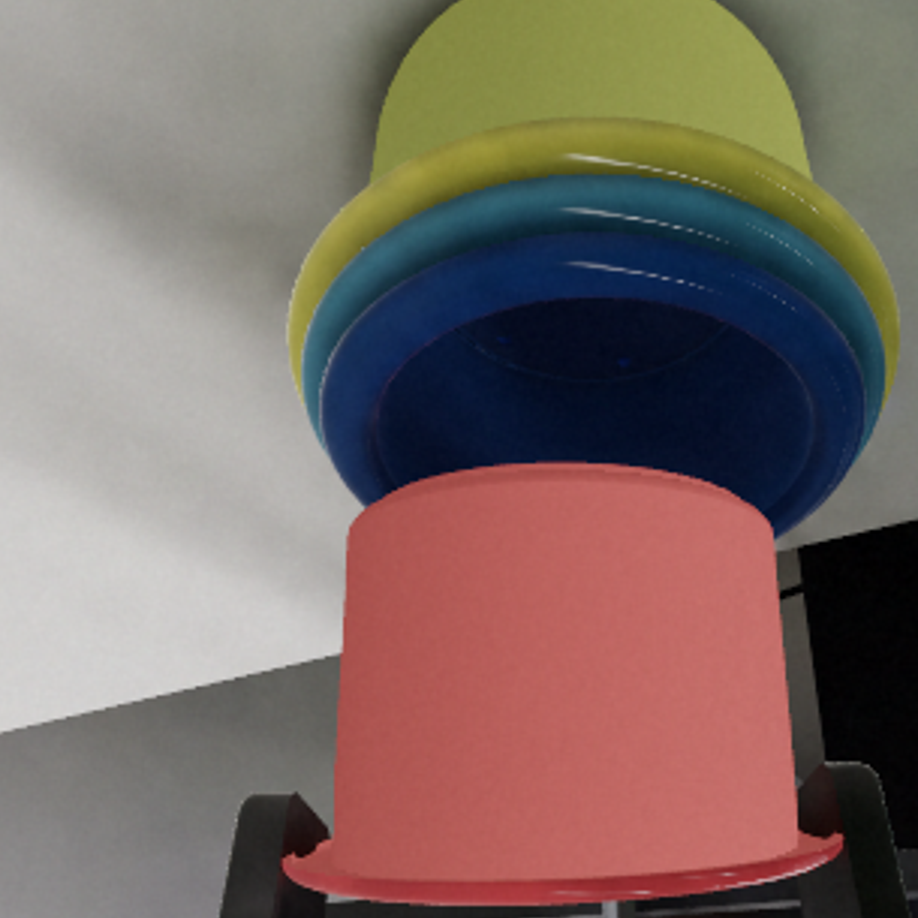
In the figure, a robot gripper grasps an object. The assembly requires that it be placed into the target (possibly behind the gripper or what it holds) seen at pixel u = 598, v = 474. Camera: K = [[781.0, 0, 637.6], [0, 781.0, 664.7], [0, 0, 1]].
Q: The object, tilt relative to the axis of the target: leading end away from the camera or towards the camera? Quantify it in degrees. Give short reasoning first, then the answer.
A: If it were straight, the object would be seen about 59° from end-on
It's seen about 74° from end-on
Its back end leans 74 - 59 = 15° away from the camera, so its leading end points towards the camera
Final answer: Towards, 15°
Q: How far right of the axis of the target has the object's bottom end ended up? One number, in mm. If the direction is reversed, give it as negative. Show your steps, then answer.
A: Leading end at x=565, y=530, target at x=598, y=474
Gap along the axis ≈ 9.1 mm
Pushed straight in, it lands at x=564, y=473
Its miss has a component of 34.1 px left
Scale that way ≈ 7.09 px/mm
Offset = 34.1 / 7.09 = 4.8 mm
Final answer: -4.8
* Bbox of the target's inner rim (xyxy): [367, 301, 822, 575]
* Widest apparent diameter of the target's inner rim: 456 px
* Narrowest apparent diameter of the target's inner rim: 273 px
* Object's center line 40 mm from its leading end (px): x=571, y=826
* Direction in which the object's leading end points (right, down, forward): [-0.03, -0.99, 0.11]
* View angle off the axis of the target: 56°
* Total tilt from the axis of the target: 14°
